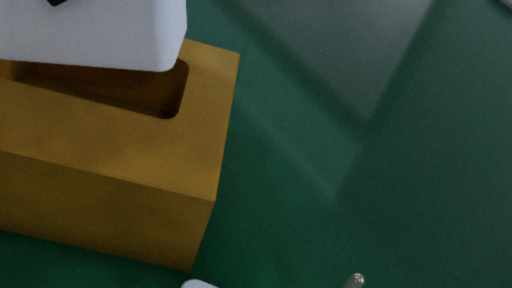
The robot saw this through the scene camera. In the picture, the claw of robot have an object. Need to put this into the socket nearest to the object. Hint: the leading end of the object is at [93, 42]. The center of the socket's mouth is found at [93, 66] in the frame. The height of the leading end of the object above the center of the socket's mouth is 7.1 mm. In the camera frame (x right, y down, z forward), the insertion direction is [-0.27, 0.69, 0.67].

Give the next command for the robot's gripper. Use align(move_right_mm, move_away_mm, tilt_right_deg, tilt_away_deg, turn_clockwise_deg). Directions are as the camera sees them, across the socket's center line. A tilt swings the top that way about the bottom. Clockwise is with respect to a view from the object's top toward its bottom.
align(0.7, -3.8, 13, -4, -1)
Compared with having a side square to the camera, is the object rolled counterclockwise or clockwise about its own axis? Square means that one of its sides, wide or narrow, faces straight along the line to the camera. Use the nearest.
clockwise
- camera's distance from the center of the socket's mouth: 21.1 cm
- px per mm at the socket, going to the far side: 1.9
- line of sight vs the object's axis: 59°
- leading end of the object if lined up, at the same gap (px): [94, 49]
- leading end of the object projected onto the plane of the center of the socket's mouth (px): [91, 59]
